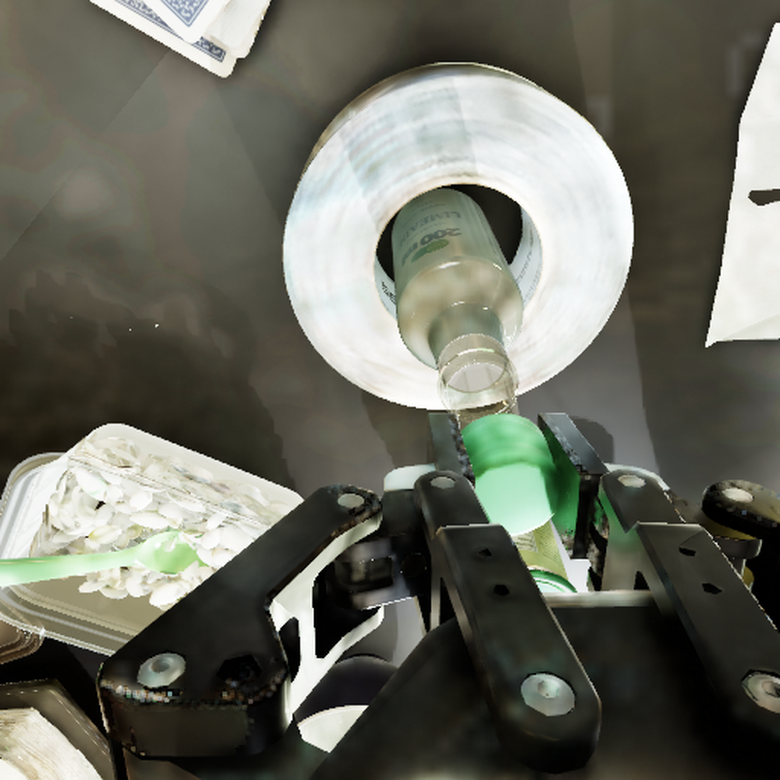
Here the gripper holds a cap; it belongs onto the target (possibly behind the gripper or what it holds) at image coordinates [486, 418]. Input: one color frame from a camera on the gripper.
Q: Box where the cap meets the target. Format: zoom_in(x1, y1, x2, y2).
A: zoom_in(370, 340, 610, 580)
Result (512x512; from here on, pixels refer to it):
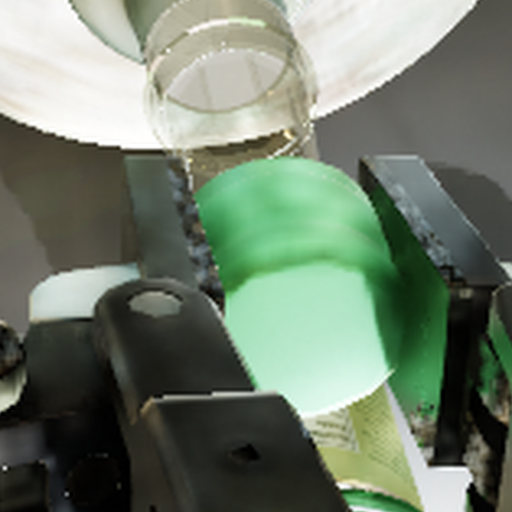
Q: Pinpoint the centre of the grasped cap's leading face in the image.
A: (273, 240)
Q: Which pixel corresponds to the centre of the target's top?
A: (248, 168)
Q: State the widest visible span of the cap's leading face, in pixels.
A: 207 px
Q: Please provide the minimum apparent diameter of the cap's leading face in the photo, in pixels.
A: 159 px
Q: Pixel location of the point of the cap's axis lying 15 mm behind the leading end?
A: (295, 320)
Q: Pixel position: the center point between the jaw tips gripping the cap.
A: (266, 229)
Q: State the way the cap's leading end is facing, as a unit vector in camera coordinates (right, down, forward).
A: [-0.03, -0.53, 0.85]
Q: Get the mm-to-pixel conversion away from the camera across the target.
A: 5.9
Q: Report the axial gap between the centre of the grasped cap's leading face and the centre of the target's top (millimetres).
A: 19.9 mm
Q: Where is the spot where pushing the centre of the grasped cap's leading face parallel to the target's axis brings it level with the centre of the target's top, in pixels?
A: (249, 148)
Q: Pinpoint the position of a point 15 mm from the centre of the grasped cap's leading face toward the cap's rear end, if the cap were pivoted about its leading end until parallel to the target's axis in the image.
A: (294, 322)
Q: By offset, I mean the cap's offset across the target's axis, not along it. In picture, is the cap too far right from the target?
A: Yes
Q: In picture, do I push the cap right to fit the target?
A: No
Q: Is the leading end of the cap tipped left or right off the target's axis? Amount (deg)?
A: left, 1°
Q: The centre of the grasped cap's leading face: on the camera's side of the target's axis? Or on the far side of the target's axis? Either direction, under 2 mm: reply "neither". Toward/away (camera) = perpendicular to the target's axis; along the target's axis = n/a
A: camera's side
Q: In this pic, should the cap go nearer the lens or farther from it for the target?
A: Farther
